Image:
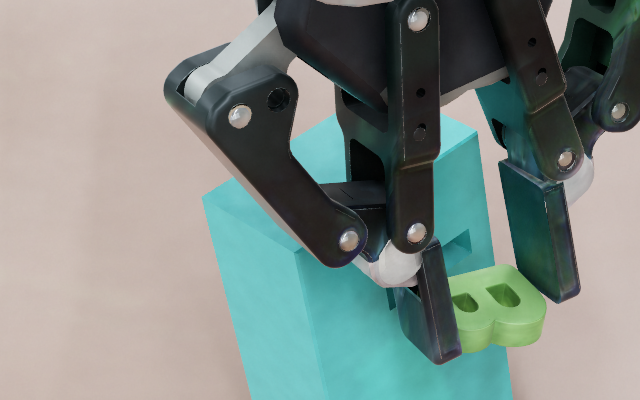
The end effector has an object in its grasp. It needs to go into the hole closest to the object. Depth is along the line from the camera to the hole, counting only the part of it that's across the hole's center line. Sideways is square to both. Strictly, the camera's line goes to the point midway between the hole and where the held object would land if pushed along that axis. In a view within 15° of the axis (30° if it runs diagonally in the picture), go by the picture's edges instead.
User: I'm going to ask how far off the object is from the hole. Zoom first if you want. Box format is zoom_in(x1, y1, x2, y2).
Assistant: zoom_in(340, 130, 610, 400)
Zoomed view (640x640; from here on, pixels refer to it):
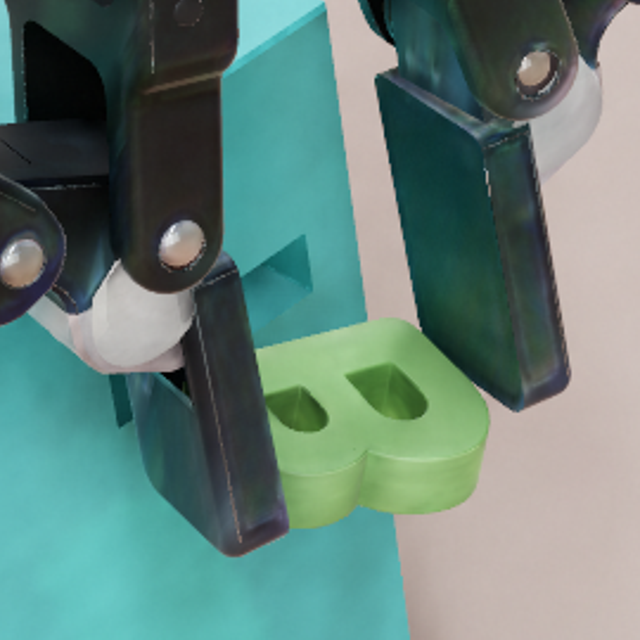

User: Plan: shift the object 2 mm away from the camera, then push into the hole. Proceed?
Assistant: No. Swing the object's rear end 15° up in the image and 5° away from the camera, pivoting on its leading end. Turn it 13° counterclockwise, as seen from its rear end. Then make that move, and slide it straight in.

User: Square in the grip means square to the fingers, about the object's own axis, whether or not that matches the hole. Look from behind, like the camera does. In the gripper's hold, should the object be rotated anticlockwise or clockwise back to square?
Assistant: It should be rotated anticlockwise by 13 degrees.

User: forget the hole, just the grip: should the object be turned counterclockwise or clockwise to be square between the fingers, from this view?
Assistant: counterclockwise
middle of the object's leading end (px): (285, 367)
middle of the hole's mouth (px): (212, 330)
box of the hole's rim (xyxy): [107, 232, 313, 429]
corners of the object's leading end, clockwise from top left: (177, 367), (399, 312), (389, 367), (169, 423)
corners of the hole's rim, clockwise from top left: (107, 370), (305, 232), (313, 291), (118, 429)
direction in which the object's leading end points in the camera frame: [-0.46, -0.55, 0.70]

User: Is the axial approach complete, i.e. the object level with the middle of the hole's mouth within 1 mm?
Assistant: no
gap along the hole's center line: 13 mm
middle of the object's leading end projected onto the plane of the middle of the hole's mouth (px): (206, 322)
